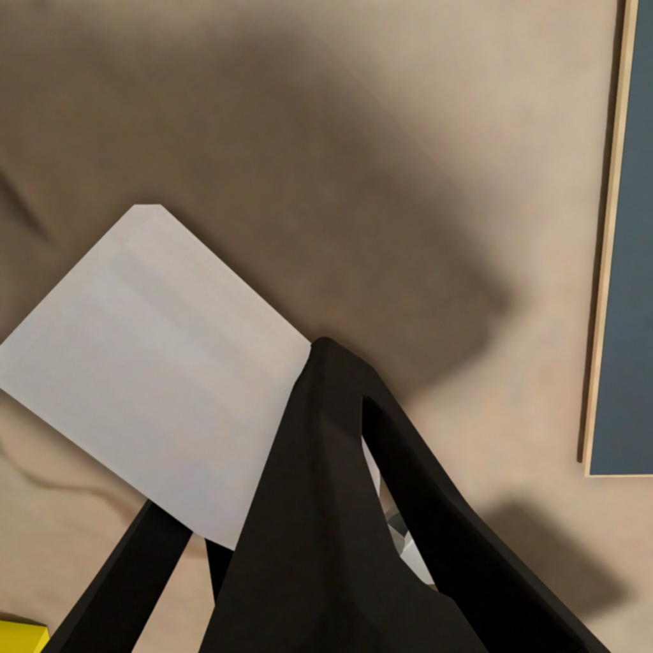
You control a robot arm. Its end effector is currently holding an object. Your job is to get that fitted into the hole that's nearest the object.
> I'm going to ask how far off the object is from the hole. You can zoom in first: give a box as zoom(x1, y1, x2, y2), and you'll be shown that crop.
zoom(330, 500, 460, 630)
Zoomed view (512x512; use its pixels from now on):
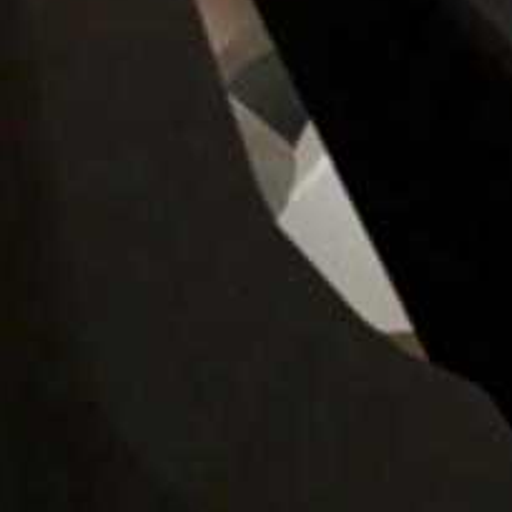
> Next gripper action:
Move the object 0.004 m toward the top of the picture and 0.005 m to the far side. Then slide it straight in.
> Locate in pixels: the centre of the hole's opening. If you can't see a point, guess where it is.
x=258, y=113
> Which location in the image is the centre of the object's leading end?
x=244, y=197
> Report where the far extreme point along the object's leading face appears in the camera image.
x=215, y=171
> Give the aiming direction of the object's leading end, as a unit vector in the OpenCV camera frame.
[0.69, 0.65, 0.30]
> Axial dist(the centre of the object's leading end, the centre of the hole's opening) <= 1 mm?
Yes
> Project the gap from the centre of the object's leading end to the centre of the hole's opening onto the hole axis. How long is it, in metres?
0.001 m
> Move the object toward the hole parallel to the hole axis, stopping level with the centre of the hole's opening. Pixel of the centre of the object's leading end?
x=250, y=203
